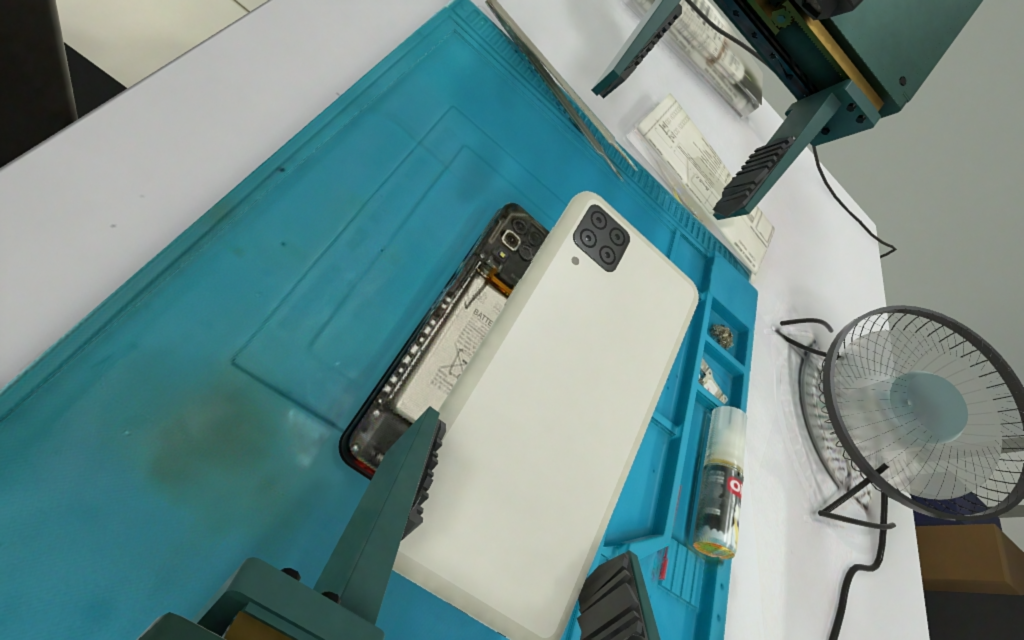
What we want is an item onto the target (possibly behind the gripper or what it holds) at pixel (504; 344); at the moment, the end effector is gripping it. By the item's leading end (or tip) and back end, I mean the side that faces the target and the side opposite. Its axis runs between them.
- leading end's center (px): (562,390)
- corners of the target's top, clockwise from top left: (511,195), (606,280), (493,552), (337,449)
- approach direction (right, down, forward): [-0.54, 0.35, 0.77]
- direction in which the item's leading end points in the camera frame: [-0.45, 0.23, 0.86]
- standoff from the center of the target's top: 39 mm
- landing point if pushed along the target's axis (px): (510,411)
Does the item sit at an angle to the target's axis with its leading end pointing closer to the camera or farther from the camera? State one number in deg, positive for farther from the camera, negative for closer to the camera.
+9
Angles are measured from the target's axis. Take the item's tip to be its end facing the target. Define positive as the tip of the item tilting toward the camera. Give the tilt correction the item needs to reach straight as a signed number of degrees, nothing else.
9
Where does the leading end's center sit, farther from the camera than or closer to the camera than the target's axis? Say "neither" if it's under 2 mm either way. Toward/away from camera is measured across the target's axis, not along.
closer
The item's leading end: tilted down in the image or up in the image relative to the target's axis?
up
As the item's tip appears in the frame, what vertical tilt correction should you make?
Tip tilted down
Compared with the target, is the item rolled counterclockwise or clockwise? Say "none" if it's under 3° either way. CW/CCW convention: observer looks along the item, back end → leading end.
none
